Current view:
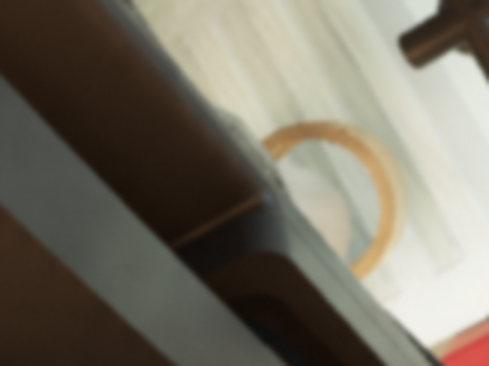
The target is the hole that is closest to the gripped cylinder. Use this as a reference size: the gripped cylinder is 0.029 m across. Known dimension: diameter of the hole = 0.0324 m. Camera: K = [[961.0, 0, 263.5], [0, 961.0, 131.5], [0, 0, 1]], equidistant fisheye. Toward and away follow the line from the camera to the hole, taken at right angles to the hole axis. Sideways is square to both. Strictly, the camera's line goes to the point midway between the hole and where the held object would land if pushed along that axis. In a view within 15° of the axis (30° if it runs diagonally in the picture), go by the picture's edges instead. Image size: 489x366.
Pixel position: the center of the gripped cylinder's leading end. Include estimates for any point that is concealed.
[290, 229]
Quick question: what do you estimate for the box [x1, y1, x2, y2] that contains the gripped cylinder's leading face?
[233, 167, 350, 291]
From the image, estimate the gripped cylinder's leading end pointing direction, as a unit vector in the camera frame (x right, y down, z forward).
[0.35, 0.11, 0.93]
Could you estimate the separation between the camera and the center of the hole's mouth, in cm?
22.6 cm
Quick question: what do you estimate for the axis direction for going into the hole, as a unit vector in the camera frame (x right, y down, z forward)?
[0.35, -0.05, 0.94]
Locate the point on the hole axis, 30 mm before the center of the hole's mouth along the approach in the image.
[267, 227]
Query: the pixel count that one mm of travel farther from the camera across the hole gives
4.0
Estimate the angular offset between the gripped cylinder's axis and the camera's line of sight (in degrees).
19
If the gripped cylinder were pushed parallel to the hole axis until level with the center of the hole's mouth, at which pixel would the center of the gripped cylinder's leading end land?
[295, 227]
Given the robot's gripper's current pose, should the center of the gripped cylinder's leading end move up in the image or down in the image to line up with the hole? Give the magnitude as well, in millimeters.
2.4 mm up
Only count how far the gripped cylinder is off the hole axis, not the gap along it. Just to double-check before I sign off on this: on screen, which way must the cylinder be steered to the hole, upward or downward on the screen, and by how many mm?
Upward, 2.4 mm
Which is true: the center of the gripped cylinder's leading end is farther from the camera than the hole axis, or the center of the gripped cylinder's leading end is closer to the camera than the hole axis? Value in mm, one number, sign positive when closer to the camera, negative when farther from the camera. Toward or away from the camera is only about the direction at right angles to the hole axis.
-5.5
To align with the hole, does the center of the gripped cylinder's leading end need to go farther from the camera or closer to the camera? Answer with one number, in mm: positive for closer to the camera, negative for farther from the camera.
5.5
